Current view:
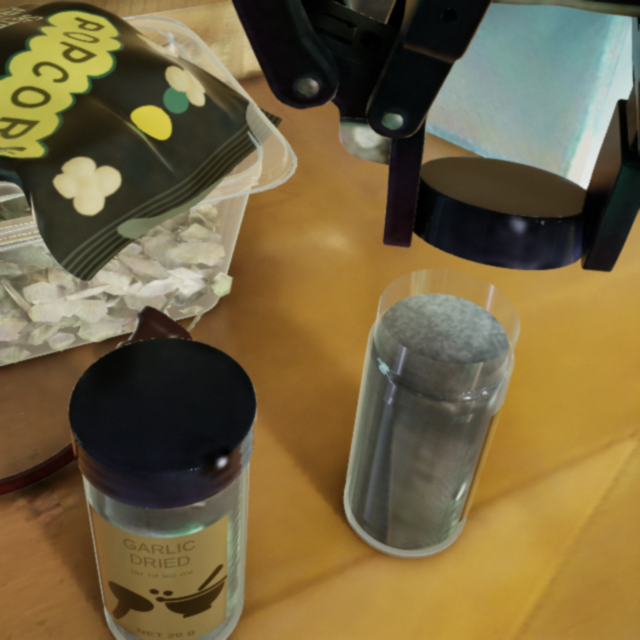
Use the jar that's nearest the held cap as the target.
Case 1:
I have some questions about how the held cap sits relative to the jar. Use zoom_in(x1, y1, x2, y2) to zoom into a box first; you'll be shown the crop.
zoom_in(260, 140, 640, 520)
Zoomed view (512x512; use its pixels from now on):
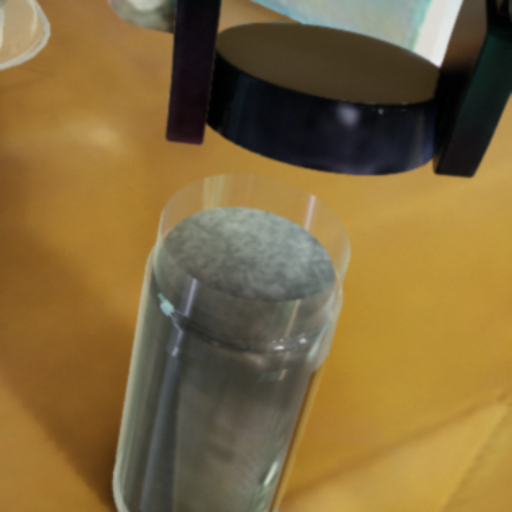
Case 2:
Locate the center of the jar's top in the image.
(247, 263)
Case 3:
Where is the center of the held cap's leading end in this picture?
(315, 125)
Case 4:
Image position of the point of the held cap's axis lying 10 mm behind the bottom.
(327, 75)
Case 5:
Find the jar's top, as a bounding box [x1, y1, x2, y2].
[161, 207, 334, 327]
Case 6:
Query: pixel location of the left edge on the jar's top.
(162, 243)
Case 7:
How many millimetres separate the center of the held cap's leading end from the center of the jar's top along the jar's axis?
37.8 mm
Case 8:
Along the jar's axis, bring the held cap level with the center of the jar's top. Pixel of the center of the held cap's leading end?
(278, 271)
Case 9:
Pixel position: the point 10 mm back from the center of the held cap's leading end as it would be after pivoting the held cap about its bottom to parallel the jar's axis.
(327, 81)
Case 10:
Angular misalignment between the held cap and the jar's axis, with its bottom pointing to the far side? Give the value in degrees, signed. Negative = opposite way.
-15
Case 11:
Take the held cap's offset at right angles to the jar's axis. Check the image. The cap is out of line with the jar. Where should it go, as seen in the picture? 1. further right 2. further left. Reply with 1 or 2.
2
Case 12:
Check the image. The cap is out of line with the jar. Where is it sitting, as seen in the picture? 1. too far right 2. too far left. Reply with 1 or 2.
1
